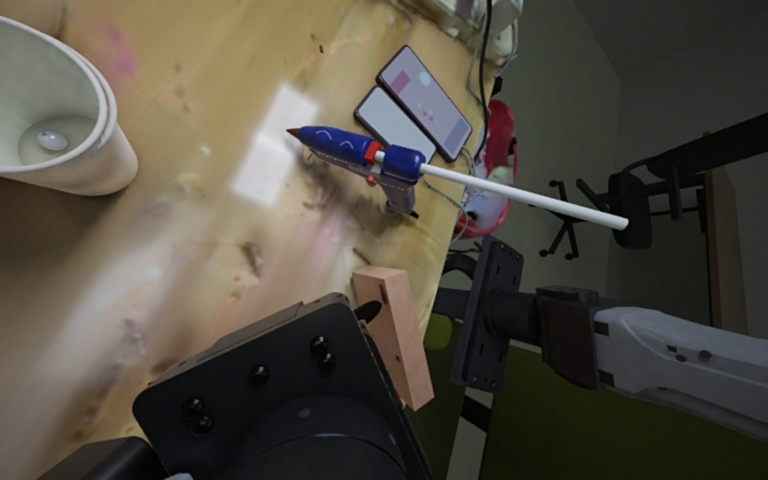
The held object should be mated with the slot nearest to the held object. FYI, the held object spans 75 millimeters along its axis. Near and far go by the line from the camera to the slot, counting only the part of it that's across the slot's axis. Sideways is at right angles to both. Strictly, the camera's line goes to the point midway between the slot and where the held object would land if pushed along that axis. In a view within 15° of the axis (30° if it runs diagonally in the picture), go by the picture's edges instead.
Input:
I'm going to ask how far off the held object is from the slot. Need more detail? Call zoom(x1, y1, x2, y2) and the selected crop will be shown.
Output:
zoom(330, 230, 430, 330)
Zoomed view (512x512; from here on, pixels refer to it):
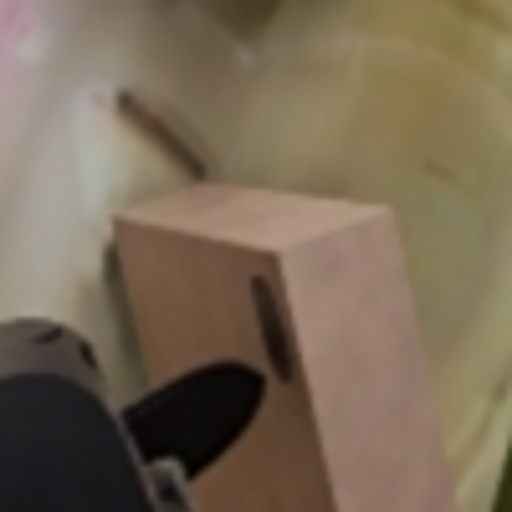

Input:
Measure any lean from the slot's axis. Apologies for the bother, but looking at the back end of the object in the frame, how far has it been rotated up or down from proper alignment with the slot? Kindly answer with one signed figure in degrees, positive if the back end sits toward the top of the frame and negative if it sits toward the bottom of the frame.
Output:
-9°

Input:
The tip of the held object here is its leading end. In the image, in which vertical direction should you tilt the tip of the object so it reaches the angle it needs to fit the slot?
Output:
Down
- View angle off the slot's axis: 64°
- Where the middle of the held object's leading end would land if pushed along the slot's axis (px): (282, 365)
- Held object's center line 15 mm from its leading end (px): (184, 425)
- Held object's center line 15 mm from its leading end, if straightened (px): (177, 411)

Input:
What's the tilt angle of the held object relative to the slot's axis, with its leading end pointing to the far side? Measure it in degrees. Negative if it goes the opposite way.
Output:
1
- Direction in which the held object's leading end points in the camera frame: [0.76, -0.37, 0.53]
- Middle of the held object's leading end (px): (257, 376)
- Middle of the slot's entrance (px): (271, 329)
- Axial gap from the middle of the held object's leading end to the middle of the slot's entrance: 5 mm
